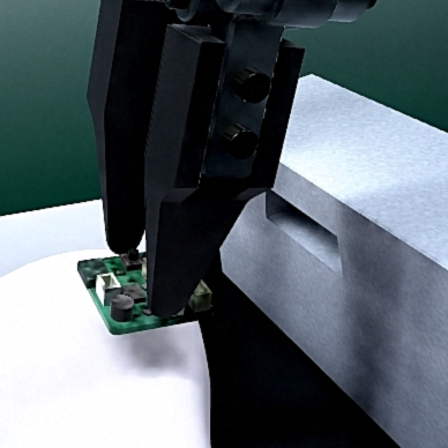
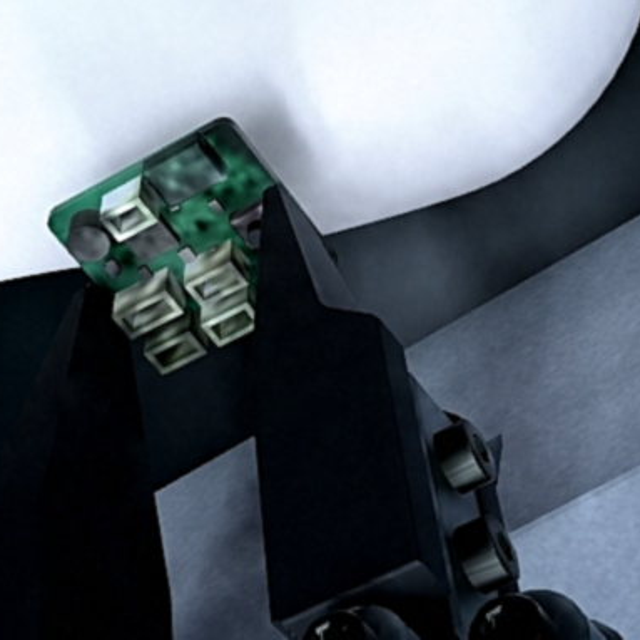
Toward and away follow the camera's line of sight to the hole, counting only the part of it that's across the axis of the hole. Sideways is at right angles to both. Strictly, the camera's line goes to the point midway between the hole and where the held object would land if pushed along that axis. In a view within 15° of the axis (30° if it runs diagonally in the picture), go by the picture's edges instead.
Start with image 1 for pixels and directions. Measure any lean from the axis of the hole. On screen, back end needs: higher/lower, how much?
Lower, 11°
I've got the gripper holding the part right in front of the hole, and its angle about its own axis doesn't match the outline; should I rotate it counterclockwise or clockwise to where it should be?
Rotate it 3° counterclockwise.
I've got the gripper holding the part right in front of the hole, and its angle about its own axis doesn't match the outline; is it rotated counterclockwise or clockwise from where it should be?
It's rotated 3° clockwise from where it should be.
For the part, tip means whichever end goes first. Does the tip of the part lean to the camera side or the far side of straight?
It leans to the far side, by 6°.
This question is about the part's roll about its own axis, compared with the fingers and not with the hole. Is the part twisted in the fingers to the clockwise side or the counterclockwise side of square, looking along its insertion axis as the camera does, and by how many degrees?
the clockwise side, 2 degrees
